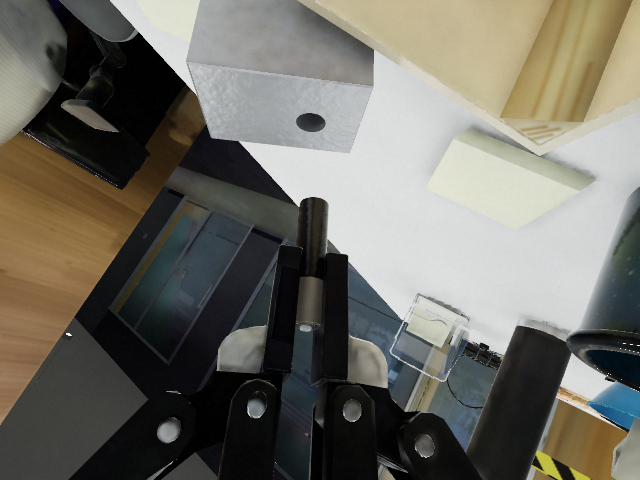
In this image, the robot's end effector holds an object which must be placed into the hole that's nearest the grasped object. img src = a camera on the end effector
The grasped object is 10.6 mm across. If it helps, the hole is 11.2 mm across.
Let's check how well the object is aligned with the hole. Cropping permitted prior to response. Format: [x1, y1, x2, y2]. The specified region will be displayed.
[180, 20, 500, 340]
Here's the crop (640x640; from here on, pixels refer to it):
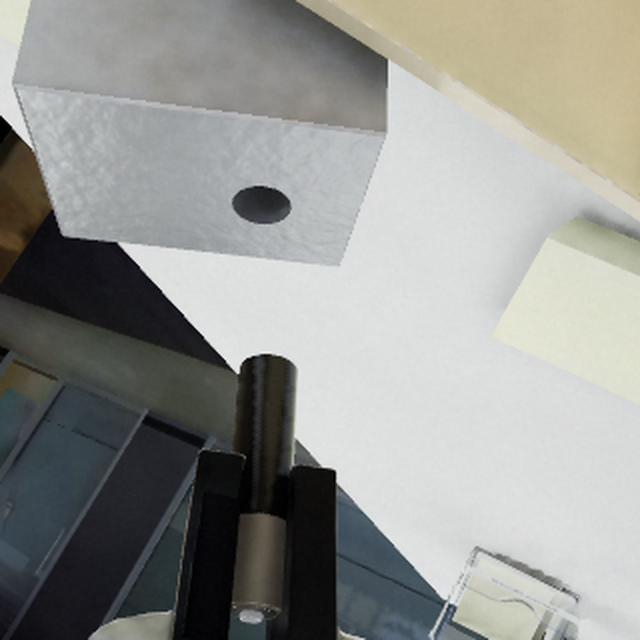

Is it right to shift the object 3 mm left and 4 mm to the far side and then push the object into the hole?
No. That move goes the wrong way. Swing the object's rear end 8° to the far side, pivoting on its leading end. Move the object 3 mm left and 4 mm to the near side. Then push it straight in.

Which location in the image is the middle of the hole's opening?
[261, 205]

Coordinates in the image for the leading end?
[268, 369]

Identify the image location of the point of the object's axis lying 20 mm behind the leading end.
[261, 471]

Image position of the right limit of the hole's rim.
[291, 208]

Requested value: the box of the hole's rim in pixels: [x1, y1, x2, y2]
[232, 186, 291, 224]

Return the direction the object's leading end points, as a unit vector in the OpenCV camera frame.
[0.05, -0.89, 0.45]

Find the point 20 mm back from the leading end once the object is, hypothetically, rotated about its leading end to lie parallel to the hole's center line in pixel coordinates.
[261, 476]

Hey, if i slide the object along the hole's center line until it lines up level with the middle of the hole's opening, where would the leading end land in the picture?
[279, 219]
